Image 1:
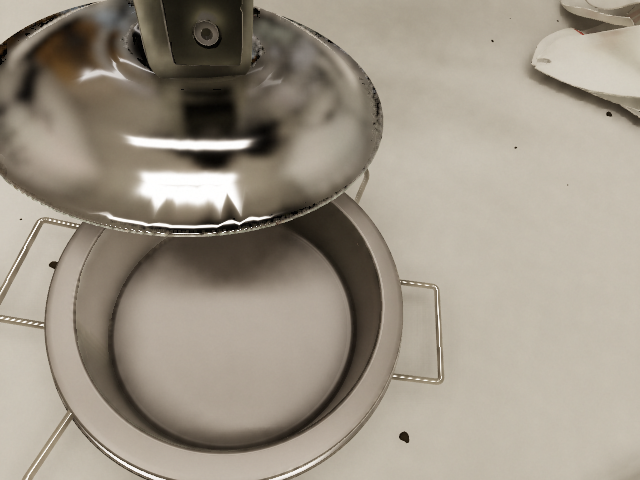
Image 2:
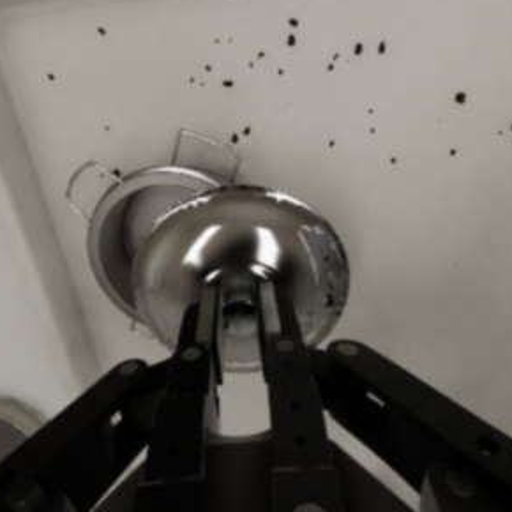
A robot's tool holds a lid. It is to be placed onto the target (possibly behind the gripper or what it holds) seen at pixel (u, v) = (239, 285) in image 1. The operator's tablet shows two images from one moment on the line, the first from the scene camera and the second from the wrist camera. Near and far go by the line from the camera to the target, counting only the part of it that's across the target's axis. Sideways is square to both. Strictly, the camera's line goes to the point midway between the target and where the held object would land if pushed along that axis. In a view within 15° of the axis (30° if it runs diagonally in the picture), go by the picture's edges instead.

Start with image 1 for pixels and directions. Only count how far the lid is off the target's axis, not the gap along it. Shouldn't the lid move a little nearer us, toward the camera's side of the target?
Yes
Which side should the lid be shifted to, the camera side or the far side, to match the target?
The camera side, 41 mm.
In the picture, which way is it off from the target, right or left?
left
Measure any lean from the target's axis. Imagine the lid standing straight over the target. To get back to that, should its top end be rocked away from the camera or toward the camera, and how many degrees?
Toward the camera, 7.9 degrees.
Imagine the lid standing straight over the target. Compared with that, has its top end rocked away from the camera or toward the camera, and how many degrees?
Away from the camera, 7.9 degrees.
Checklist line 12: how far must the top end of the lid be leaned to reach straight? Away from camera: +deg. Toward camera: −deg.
-7.9°
